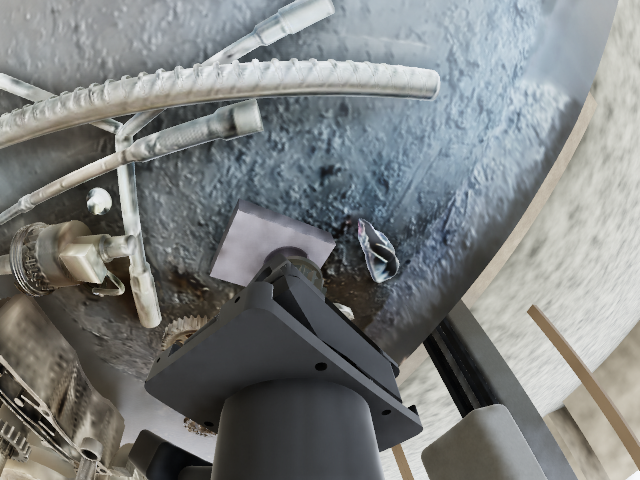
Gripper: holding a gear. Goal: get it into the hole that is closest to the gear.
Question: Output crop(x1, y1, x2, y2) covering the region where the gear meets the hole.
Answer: crop(230, 220, 350, 340)
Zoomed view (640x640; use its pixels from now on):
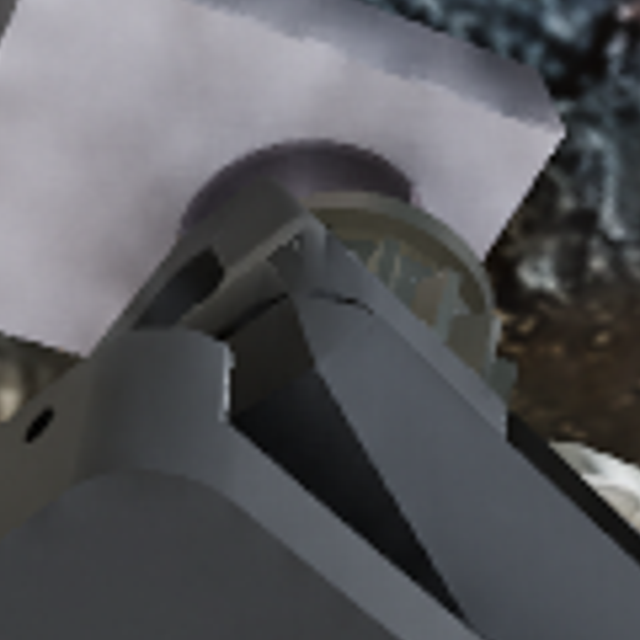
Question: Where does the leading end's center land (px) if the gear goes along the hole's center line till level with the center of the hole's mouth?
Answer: [357, 247]
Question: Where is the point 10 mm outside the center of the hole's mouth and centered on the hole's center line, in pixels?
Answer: [313, 297]
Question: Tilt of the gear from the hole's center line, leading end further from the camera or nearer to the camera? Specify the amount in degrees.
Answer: nearer, 1°
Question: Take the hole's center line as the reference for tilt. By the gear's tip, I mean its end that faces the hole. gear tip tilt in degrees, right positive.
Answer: 22
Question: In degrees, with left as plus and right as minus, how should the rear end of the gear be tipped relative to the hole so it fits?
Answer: -22°
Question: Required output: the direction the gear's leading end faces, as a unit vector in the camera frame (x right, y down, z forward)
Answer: [0.17, -0.59, 0.79]
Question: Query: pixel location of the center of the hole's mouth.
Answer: [302, 245]
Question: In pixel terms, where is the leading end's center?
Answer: [367, 288]
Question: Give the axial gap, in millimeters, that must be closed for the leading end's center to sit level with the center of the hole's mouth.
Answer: 7.9 mm
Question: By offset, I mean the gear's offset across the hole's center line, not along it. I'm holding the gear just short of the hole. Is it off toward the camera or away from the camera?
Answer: It's off away from the camera.
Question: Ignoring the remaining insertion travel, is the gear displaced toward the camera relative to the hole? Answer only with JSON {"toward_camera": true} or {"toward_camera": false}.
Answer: {"toward_camera": false}
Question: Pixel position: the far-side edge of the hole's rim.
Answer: [324, 338]
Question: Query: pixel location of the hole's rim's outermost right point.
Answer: [426, 217]
